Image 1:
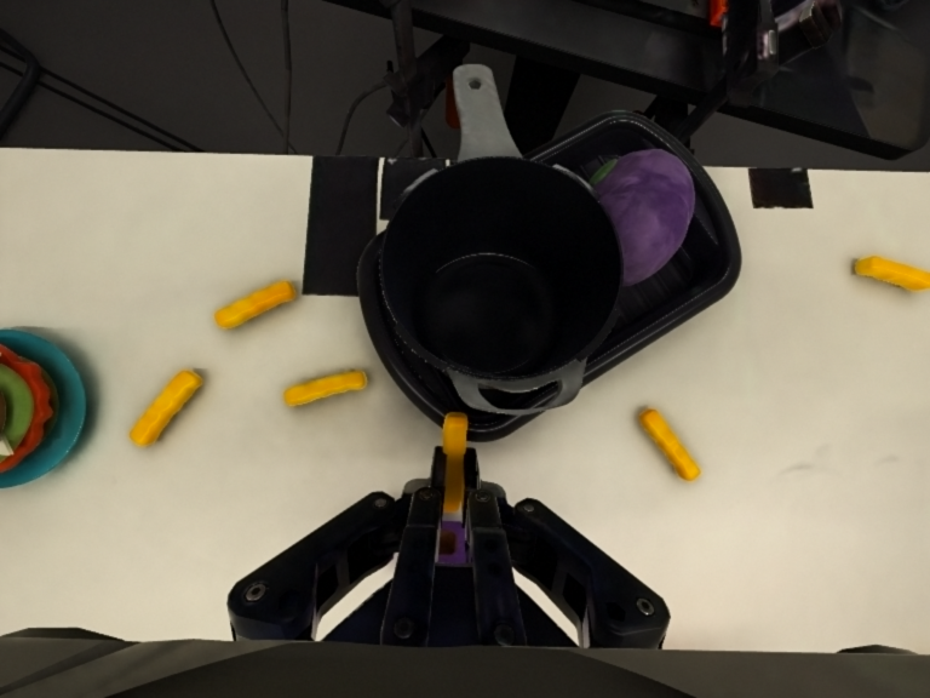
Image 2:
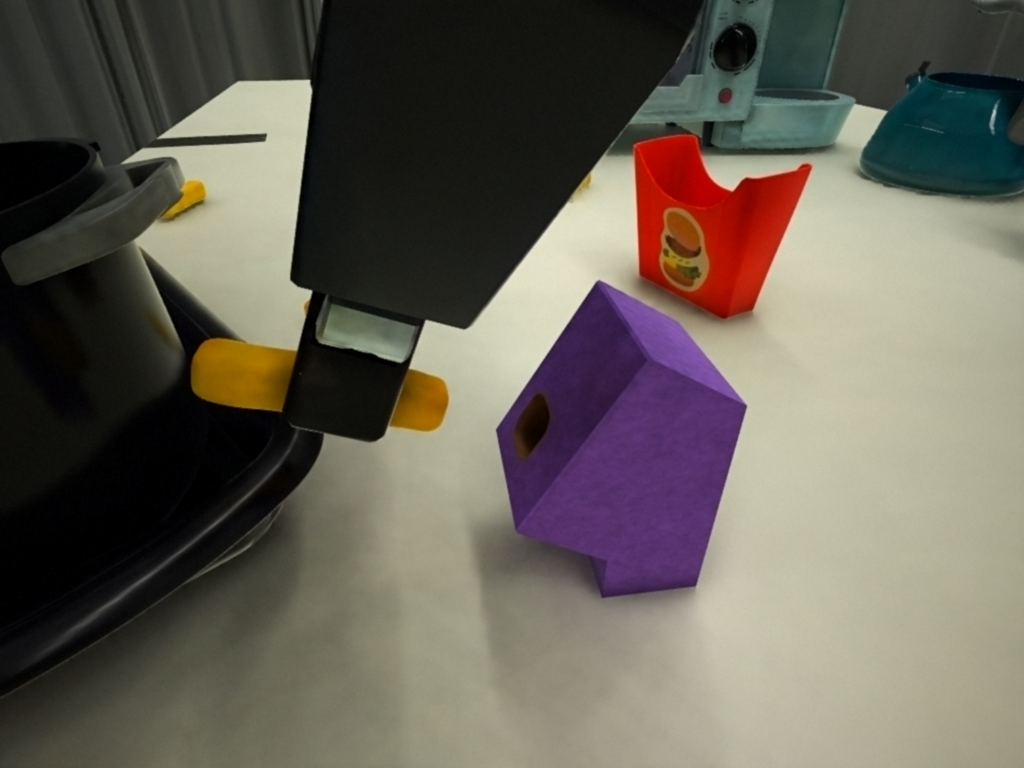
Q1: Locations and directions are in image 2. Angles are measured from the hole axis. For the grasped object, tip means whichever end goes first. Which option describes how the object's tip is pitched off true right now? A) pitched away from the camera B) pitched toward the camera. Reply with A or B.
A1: B
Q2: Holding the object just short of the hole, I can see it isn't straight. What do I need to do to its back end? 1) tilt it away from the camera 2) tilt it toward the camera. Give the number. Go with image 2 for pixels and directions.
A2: 2
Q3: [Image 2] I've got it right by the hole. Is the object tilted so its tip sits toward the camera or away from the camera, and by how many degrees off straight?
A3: Tip toward the camera, 8°
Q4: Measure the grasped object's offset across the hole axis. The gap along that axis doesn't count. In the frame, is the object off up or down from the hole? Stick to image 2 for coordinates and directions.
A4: down
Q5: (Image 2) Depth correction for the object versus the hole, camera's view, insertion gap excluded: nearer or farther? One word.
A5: nearer
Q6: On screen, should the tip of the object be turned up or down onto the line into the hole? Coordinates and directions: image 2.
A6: down
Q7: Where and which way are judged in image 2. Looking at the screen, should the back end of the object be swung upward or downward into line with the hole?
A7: upward
